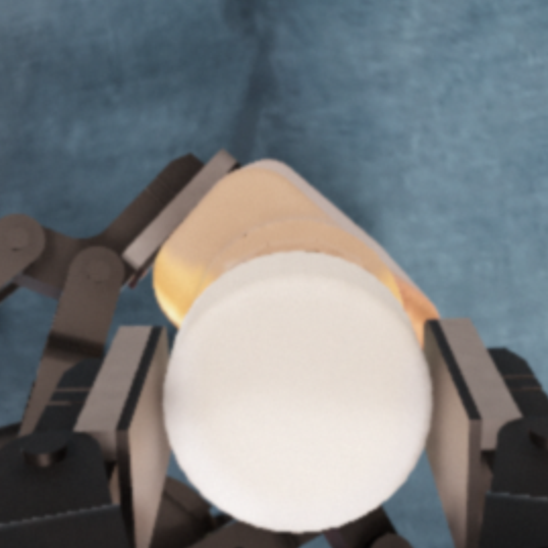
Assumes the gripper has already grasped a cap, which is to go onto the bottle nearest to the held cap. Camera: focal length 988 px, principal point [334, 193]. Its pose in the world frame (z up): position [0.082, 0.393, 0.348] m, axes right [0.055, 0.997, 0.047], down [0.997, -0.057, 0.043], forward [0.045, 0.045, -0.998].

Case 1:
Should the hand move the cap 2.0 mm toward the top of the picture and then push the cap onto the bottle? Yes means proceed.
No. Tilt the cap's back end 8.6 deg toward the top of the picture, pivoting on its leading end. Then make that move, and slide it straight on.
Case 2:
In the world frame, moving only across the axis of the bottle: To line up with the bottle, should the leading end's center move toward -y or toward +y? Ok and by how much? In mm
0.8 mm +y
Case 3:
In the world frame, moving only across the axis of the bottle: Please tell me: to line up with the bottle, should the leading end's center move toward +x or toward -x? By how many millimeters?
1.9 mm -x
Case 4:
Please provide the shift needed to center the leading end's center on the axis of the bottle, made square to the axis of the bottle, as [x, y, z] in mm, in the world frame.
[-1.9, 0.8, 0.0]
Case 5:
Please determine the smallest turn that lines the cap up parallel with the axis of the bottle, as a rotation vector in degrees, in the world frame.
[-1, -9, 0]
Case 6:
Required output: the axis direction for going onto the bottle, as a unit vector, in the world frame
[0.00, 0.00, -1.00]
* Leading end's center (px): [297, 372]
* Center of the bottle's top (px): [300, 337]
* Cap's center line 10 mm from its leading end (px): [298, 396]
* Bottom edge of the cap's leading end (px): [297, 488]
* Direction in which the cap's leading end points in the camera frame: [-0.05, -0.19, 0.98]
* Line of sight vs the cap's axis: 21.2 deg
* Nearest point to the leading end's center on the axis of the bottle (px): [301, 360]
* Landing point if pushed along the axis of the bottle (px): [296, 348]
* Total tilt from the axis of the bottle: 8.6 deg
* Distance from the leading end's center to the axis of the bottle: 2.1 mm
